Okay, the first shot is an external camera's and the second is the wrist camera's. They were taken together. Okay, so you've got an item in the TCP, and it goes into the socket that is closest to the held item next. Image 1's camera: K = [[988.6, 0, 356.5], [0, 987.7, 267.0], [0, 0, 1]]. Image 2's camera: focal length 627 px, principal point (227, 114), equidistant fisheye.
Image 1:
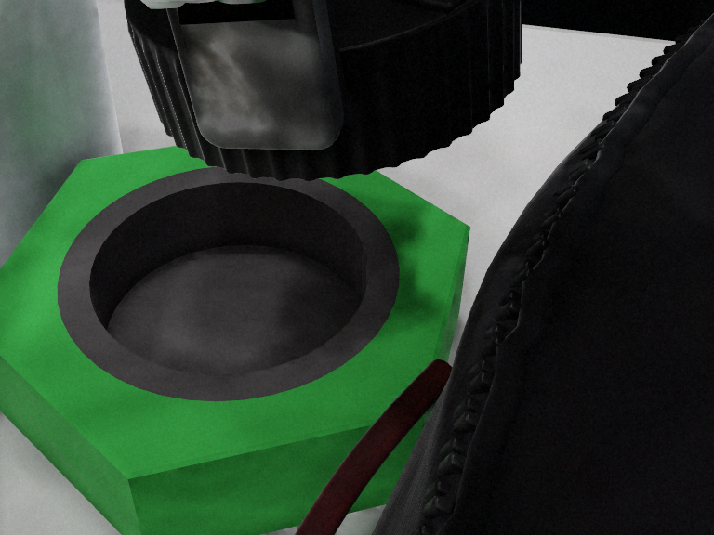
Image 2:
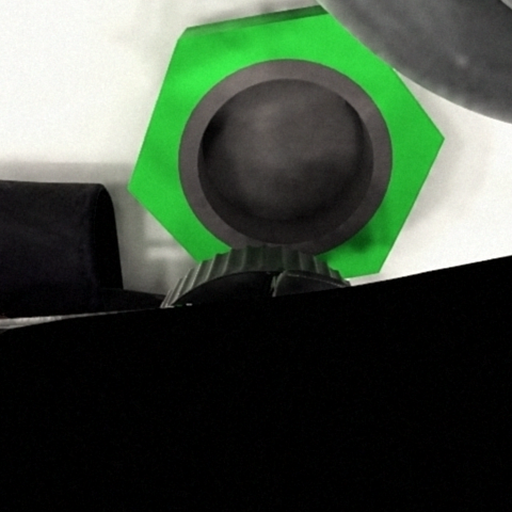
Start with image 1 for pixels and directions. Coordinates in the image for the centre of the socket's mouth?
(230, 268)
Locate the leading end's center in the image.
(338, 74)
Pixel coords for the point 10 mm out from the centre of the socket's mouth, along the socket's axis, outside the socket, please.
(227, 239)
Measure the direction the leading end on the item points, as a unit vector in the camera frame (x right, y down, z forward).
[0.13, 0.75, 0.65]
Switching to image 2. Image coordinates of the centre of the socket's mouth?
(286, 165)
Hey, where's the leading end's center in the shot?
(262, 345)
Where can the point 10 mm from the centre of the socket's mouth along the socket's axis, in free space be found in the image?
(287, 174)
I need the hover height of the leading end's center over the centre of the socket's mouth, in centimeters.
7.16 cm
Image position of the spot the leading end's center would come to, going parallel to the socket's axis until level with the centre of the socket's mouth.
(261, 241)
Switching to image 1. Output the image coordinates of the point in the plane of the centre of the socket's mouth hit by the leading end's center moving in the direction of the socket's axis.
(336, 333)
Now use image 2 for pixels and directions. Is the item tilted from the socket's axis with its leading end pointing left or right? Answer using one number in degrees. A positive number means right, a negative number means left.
0
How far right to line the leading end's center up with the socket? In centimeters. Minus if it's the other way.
+1.17
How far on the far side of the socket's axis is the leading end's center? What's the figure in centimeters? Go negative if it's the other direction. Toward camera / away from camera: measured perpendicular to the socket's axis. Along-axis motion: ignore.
+3.29
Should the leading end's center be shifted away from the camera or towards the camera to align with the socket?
towards
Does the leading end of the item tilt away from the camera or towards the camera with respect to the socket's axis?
away
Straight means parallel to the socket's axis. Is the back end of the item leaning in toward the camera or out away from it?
toward
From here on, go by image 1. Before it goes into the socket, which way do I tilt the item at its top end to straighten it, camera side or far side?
Camera side
